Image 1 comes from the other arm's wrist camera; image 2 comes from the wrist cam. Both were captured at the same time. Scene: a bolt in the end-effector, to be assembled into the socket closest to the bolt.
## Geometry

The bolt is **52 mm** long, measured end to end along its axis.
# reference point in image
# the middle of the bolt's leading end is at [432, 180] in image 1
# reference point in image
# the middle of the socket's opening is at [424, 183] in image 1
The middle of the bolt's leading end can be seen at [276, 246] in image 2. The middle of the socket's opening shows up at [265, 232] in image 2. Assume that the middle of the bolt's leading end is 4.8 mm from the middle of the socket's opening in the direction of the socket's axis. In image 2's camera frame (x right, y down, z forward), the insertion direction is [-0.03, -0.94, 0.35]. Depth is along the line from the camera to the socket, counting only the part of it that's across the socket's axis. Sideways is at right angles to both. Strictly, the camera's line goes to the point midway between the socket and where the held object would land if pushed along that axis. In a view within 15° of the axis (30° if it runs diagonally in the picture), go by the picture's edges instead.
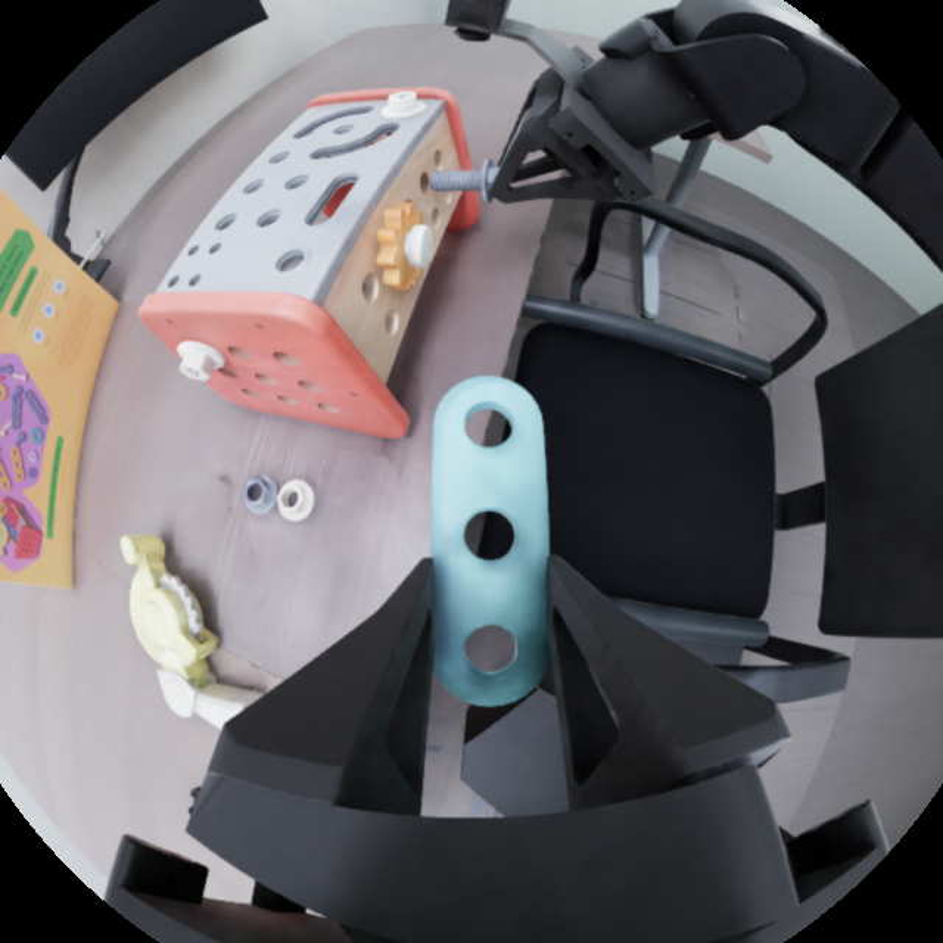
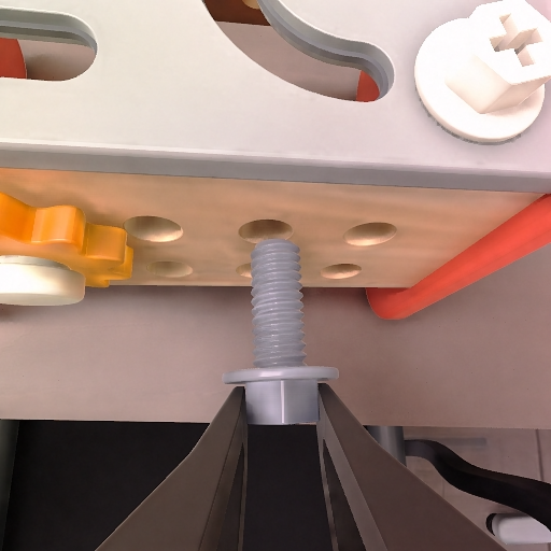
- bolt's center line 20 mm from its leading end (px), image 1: [460, 180]
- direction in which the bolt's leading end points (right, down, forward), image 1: [-0.97, -0.17, 0.18]
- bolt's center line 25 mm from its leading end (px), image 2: [279, 324]
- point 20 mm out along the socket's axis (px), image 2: [267, 291]
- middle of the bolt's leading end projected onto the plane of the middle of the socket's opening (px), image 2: [276, 232]
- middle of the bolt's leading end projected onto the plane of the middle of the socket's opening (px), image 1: [426, 181]
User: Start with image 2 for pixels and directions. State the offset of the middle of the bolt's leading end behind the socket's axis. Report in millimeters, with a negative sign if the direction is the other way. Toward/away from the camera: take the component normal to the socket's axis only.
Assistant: 0.7
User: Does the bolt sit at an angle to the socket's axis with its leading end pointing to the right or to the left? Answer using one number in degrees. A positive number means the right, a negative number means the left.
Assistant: 0
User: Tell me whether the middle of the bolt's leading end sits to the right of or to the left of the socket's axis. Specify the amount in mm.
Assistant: 3.3 mm right
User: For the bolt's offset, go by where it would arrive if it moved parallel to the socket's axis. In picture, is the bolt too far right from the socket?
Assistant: Yes
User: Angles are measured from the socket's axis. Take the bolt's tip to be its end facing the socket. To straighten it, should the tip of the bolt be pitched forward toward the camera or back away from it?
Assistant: The tip should be pitched back away from the camera.
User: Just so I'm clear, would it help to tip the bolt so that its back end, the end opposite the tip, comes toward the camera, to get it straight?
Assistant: Yes
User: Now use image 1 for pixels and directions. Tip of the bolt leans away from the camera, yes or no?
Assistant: No
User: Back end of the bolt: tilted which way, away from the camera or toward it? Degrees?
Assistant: Away from the camera, 2°
